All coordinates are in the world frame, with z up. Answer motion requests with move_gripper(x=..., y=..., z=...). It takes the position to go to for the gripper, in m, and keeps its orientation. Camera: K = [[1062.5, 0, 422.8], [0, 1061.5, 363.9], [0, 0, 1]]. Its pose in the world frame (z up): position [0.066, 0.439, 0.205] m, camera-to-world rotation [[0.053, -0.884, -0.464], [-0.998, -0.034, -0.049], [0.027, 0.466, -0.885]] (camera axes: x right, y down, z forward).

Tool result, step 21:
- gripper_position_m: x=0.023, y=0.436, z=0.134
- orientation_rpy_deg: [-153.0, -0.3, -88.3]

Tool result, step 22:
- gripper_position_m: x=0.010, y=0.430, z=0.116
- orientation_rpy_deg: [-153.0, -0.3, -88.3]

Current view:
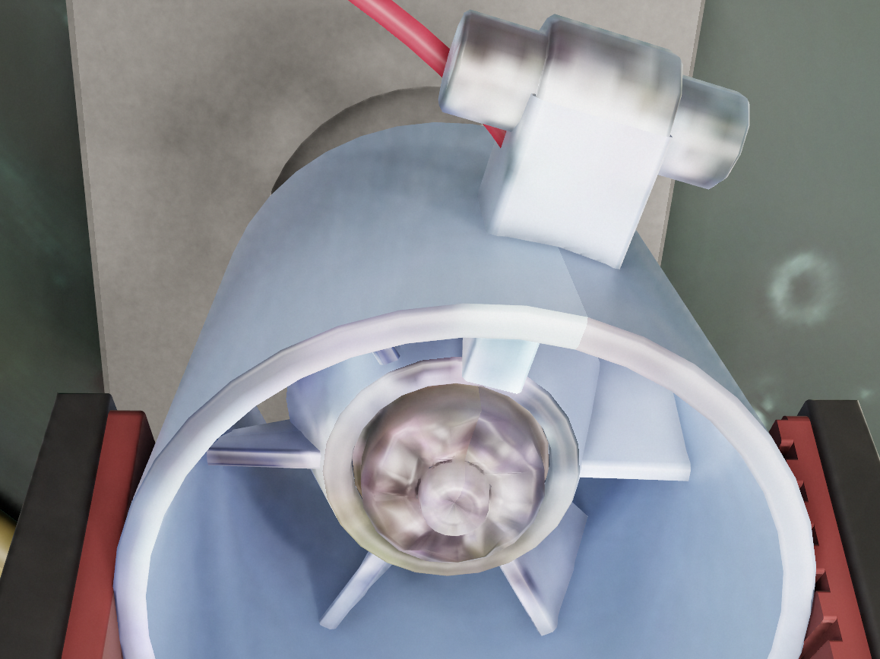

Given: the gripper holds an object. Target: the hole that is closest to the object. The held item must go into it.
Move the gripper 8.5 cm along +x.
move_gripper(x=0.095, y=0.430, z=0.116)

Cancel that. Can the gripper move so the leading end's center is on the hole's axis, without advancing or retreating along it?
move_gripper(x=-0.001, y=0.429, z=0.116)
